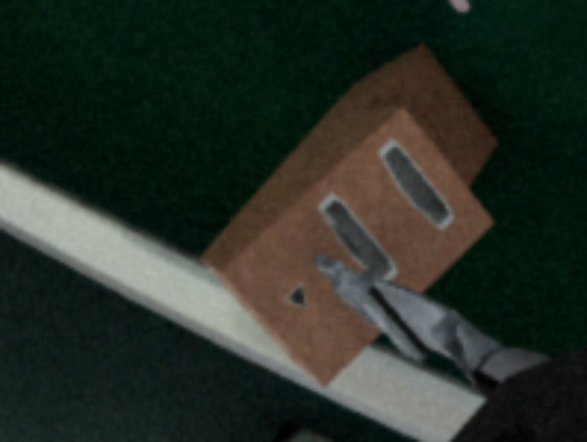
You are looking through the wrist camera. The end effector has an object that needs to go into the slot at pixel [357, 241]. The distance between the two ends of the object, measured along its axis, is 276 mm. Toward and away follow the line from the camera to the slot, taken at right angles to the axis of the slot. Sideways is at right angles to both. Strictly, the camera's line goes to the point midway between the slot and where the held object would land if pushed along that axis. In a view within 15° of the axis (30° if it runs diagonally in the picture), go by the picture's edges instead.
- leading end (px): (341,289)
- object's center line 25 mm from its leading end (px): (377,307)
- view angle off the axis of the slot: 19 deg
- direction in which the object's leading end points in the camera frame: [-0.46, -0.07, 0.88]
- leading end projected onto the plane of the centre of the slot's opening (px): (319,278)
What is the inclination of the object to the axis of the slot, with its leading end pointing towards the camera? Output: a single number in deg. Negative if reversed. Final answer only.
1
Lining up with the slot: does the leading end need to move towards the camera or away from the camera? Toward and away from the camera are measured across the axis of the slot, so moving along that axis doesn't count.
away
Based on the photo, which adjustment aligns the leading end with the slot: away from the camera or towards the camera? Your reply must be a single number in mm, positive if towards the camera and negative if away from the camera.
-6.0
